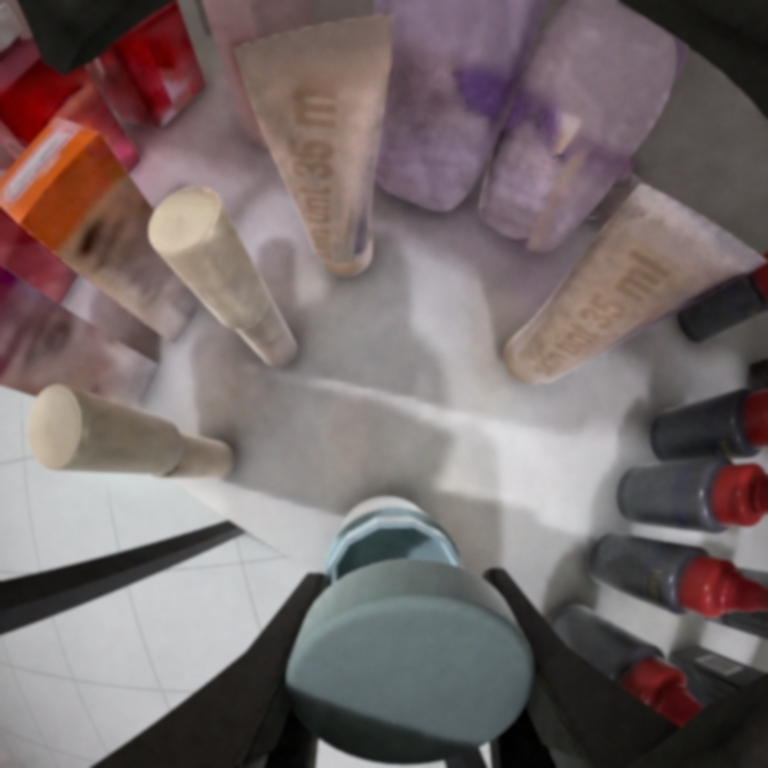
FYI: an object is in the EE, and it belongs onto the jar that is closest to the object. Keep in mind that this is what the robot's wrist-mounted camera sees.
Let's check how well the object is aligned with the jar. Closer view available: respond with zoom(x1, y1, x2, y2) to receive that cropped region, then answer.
zoom(270, 448, 590, 768)
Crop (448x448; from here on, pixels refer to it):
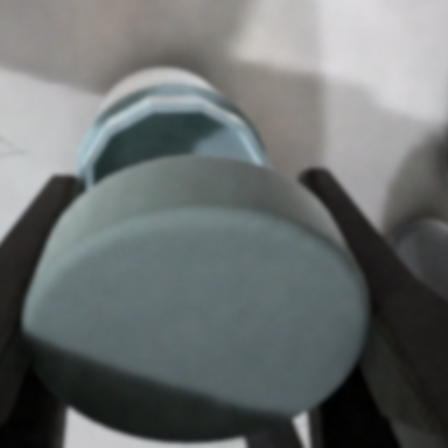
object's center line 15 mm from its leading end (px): [198, 348]
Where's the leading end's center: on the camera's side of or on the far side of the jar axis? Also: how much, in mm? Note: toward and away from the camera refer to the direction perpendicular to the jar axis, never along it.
far side, 5.6 mm
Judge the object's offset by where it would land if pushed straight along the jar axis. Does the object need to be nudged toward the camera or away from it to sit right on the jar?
Toward it
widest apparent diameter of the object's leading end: 294 px
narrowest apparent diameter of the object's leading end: 222 px
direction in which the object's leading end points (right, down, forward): [0.02, 0.02, 1.00]
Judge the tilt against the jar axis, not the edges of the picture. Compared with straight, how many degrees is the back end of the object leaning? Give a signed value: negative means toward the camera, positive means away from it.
+11°
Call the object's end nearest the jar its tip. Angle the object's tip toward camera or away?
away
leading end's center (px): [194, 279]
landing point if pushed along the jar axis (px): [181, 224]
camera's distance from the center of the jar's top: 10.4 cm
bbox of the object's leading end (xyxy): [45, 151, 339, 374]
